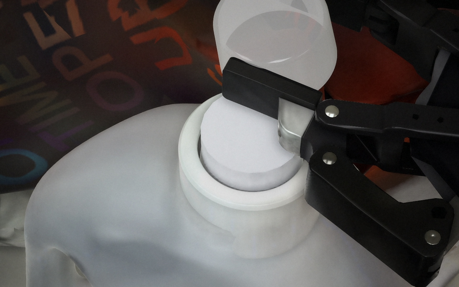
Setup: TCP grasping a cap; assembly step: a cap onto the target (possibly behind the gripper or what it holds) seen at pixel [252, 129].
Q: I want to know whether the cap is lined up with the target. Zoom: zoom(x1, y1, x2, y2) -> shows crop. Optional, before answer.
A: zoom(130, 0, 400, 270)
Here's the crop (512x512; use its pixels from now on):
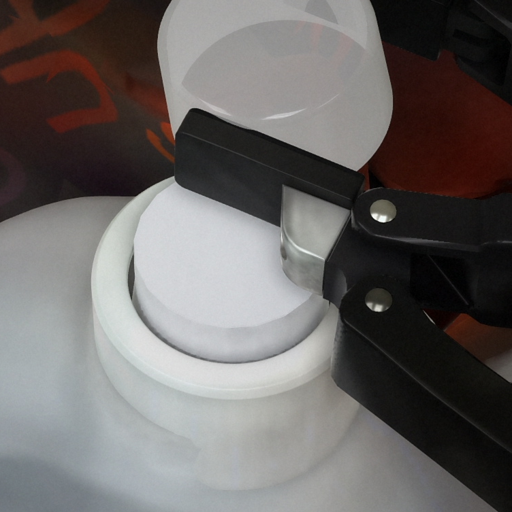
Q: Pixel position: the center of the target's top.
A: (232, 246)
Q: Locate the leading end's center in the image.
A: (280, 106)
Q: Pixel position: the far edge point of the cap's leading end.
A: (282, 15)
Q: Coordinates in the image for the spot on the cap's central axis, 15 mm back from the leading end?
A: (273, 64)
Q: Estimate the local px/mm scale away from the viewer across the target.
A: 4.0
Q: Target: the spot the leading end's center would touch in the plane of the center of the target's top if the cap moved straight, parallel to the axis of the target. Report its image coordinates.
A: (279, 152)
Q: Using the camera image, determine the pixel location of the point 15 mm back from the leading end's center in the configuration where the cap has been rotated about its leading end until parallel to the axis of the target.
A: (282, 61)
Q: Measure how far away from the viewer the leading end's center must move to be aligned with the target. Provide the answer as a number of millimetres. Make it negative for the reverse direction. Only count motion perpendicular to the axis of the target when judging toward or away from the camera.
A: -24
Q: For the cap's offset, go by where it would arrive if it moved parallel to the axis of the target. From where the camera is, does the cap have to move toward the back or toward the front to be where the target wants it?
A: front
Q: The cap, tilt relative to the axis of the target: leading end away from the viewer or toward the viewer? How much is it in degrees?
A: 2 degrees away
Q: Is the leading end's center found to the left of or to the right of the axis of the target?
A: right
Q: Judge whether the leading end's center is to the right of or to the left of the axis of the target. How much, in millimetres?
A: 9 mm right
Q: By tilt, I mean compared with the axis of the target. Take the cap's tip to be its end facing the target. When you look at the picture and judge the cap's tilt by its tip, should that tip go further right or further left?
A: The tip should go further left.
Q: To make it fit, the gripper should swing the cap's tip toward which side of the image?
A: Left
